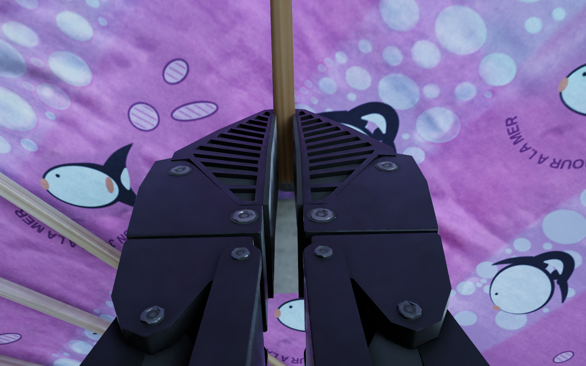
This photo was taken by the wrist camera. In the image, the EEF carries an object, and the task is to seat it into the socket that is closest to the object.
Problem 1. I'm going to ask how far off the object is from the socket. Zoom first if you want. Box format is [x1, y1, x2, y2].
[230, 110, 340, 220]
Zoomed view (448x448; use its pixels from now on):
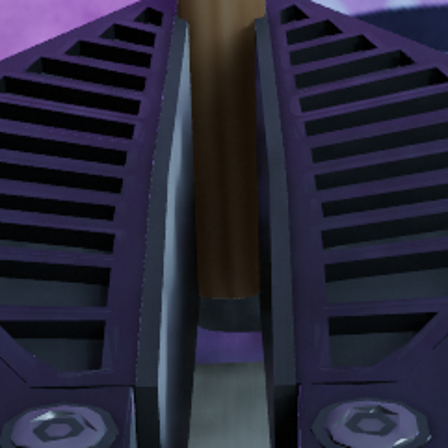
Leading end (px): [229, 291]
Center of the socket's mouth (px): [248, 311]
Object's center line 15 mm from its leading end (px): [224, 135]
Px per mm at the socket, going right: 10.9
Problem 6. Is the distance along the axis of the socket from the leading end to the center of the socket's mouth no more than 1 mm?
No
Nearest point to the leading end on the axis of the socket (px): [248, 282]
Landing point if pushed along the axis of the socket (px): [230, 320]
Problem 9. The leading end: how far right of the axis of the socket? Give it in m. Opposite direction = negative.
-0.0017
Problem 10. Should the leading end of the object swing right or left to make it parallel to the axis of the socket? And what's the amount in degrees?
0°
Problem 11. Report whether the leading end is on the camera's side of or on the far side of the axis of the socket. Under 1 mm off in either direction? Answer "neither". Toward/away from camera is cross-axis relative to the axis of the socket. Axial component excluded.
Camera's side
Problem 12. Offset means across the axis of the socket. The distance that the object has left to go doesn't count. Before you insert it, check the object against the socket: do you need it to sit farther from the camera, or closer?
Farther
